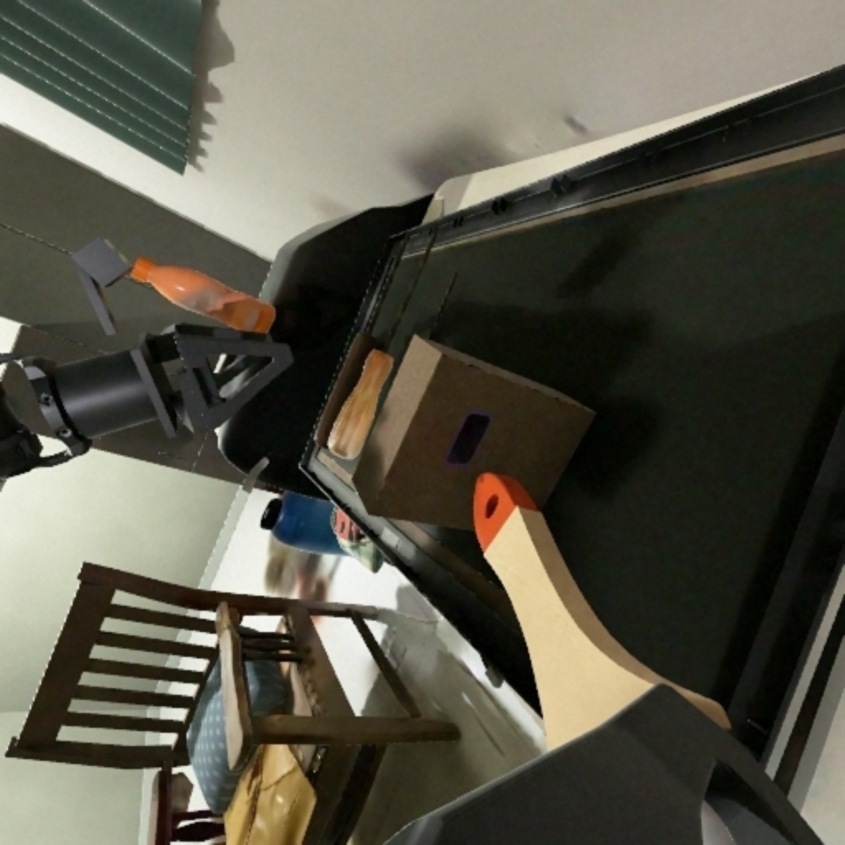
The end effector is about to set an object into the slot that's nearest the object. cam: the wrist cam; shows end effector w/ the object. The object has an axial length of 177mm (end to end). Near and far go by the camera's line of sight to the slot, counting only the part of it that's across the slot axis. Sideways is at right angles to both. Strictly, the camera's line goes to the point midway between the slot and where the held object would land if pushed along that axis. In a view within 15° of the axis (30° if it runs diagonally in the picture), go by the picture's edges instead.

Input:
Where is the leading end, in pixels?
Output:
(486, 478)
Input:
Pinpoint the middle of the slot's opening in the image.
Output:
(468, 439)
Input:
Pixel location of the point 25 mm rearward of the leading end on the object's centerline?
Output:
(503, 516)
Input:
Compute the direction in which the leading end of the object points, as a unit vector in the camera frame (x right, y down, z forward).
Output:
[-0.11, -0.41, 0.91]
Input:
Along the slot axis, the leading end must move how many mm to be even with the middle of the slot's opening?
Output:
19 mm
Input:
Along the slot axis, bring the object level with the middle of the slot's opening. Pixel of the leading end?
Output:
(464, 455)
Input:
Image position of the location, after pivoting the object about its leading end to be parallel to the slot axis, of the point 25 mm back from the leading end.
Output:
(522, 516)
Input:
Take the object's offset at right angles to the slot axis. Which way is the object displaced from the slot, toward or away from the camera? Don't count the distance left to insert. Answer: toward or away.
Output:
away
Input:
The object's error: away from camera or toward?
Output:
Away from the camera.
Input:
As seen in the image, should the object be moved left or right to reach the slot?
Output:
Right
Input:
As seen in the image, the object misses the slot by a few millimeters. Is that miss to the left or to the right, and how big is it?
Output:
To the left, 6 mm
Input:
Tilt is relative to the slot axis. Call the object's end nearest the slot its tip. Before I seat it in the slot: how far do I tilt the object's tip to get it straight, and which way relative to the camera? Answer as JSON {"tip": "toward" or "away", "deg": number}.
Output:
{"tip": "toward", "deg": 13}
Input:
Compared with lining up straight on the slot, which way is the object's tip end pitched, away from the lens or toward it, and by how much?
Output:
Away from the lens, 13°
